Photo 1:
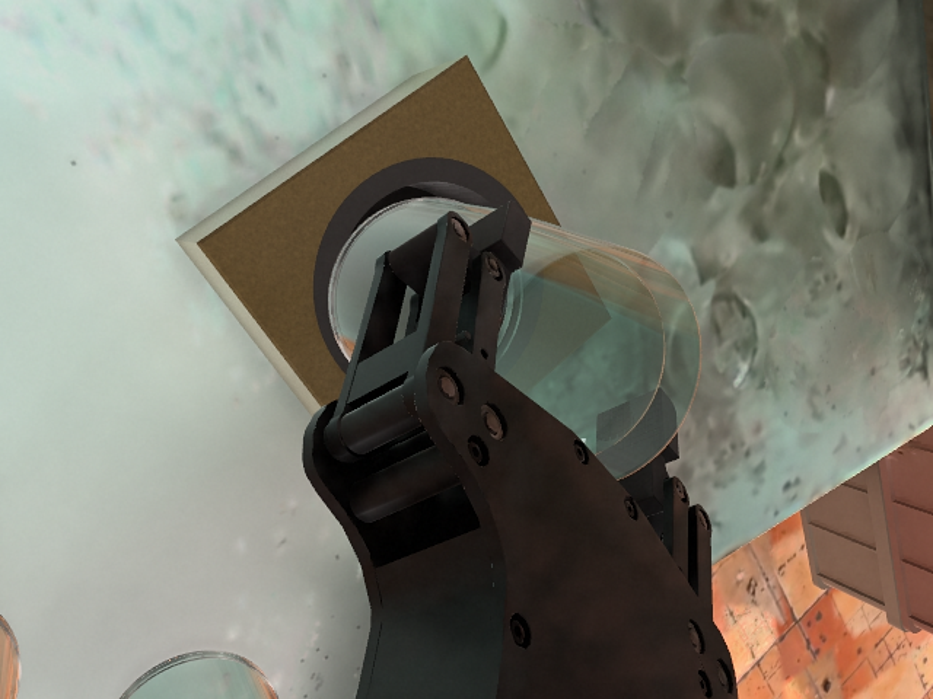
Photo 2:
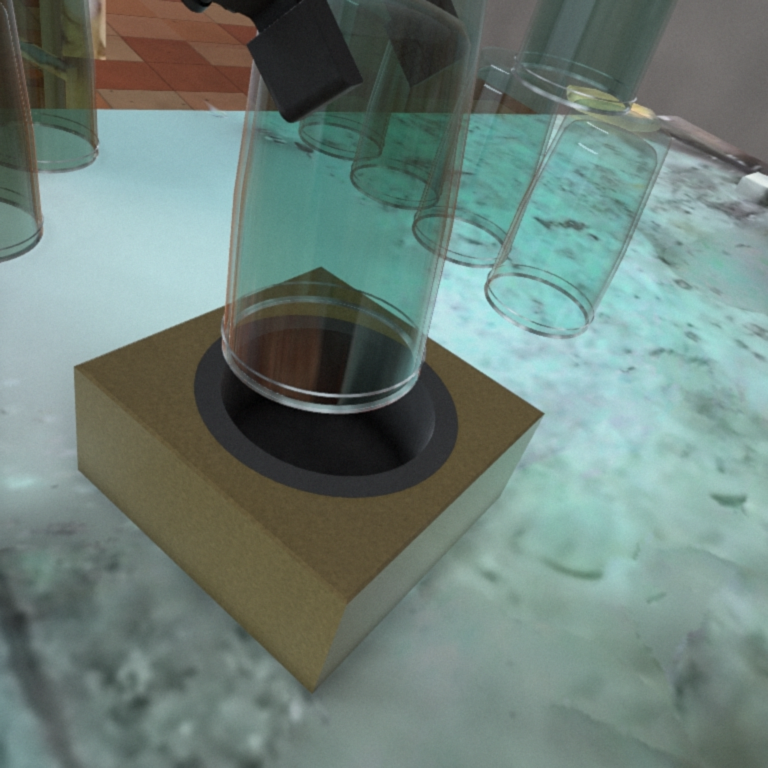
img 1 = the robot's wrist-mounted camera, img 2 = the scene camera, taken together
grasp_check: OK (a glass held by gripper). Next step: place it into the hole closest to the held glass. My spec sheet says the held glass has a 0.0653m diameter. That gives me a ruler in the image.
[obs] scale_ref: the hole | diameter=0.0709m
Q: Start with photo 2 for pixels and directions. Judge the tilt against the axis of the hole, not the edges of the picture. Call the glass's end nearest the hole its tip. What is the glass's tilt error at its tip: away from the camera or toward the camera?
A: The tip is off by 2.8° toward the camera.
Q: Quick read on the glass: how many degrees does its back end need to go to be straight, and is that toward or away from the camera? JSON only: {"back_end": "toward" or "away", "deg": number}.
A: {"back_end": "toward", "deg": 2.8}
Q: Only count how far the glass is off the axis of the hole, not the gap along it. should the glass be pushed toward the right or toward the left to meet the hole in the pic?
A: toward the right
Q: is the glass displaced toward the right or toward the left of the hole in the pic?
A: toward the left
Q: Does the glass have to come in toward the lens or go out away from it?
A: in
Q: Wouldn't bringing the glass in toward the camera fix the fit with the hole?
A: Yes
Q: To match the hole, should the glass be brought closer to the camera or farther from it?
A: Closer
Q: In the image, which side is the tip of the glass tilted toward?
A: Right
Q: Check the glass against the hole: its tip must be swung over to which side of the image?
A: Left
